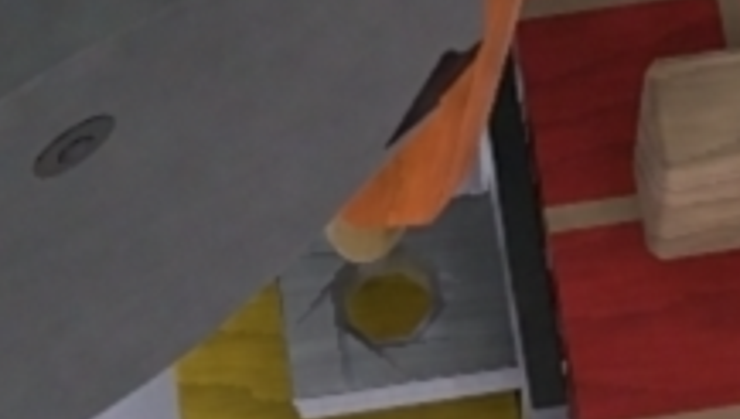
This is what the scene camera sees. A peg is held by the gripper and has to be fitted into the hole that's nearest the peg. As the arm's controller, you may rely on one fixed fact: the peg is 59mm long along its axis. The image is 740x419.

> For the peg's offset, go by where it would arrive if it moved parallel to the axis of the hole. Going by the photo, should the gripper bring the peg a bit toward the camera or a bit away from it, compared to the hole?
A bit toward the camera, 1.2 mm.
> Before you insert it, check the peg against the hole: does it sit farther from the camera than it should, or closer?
Farther
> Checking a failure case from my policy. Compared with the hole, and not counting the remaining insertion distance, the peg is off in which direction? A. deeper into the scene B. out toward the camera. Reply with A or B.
A
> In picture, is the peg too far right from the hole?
No
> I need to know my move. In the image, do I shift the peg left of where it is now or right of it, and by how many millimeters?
Right of it, 1.3 mm
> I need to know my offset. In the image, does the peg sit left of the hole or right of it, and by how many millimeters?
Left of it, 1.3 mm
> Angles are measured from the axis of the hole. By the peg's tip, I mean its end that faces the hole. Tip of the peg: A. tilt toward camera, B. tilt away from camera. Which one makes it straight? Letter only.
B
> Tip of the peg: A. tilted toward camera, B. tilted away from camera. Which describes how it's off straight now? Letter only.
A
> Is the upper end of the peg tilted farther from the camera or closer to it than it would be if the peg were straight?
farther
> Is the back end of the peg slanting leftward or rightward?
It slants rightward.
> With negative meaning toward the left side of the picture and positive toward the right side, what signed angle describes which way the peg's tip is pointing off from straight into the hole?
-11.3°
